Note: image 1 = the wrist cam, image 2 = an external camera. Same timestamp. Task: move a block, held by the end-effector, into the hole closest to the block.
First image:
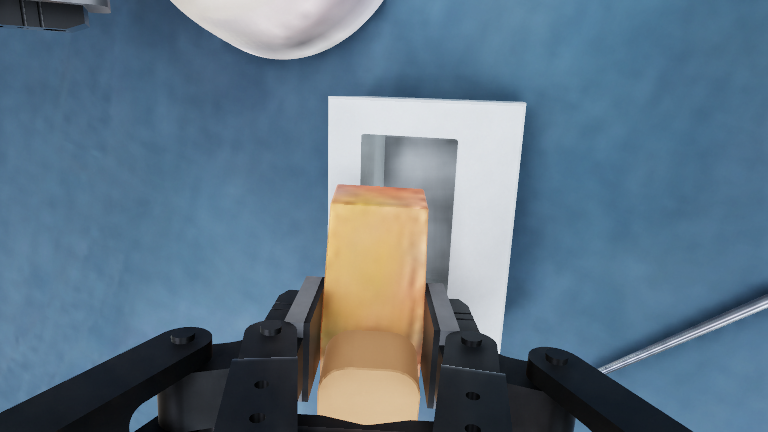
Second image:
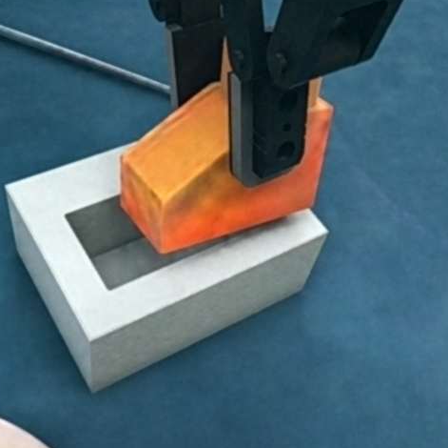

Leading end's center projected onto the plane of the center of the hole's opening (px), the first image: (382, 258)
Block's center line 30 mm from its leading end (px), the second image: (225, 129)
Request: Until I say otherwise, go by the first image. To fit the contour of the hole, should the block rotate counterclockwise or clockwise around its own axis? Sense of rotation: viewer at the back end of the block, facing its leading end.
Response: Counterclockwise
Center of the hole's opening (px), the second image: (170, 217)
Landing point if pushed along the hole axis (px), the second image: (215, 220)
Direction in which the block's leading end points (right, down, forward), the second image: [-0.07, 0.79, 0.61]
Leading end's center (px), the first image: (375, 266)
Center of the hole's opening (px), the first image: (404, 225)
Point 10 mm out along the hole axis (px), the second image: (172, 200)
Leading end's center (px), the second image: (218, 205)
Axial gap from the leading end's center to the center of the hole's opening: 8.7 mm
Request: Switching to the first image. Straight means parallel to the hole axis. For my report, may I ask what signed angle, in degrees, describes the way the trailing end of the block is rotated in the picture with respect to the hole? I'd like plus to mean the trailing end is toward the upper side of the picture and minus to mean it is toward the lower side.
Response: -6°
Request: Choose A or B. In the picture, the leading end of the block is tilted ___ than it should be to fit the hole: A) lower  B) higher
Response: B
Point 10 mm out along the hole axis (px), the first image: (398, 233)
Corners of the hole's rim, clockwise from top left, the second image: (63, 214), (221, 156), (272, 221), (108, 291)
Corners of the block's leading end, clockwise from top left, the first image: (336, 183), (424, 189), (410, 339), (332, 334)
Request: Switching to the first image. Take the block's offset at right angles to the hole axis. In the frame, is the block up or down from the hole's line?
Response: It's down from the line in the frame.
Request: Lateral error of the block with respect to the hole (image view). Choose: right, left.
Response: Left
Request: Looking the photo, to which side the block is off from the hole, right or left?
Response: Left
